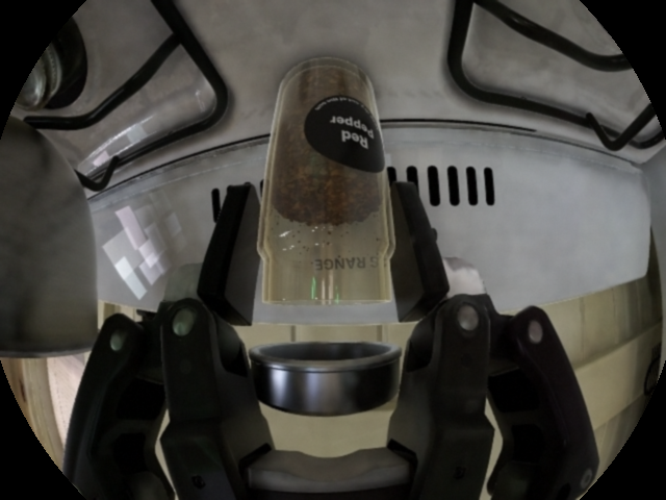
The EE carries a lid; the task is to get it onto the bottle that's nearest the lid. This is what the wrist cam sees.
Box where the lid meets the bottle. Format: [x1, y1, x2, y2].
[210, 200, 470, 460]
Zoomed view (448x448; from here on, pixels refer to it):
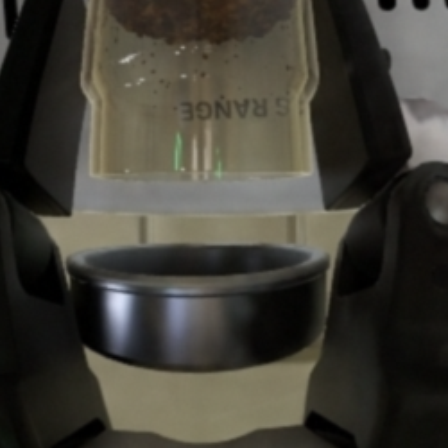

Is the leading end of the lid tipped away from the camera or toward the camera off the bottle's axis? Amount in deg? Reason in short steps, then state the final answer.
If it were straight, the lid would be seen about 98° from end-on
It's seen about 97° from end-on
Its tail end leans 98 - 97 = 1° toward the camera, so its leading end points away from the camera
=> away, 1°
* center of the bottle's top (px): (201, 178)
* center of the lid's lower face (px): (197, 255)
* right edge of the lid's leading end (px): (324, 248)
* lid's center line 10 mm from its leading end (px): (198, 308)
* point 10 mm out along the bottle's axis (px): (202, 234)
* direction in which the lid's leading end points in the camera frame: [-0.02, -0.96, 0.27]
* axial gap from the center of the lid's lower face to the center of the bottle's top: 13.8 mm
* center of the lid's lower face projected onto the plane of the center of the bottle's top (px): (196, 178)
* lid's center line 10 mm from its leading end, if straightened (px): (198, 308)
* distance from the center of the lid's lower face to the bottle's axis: 1.2 mm
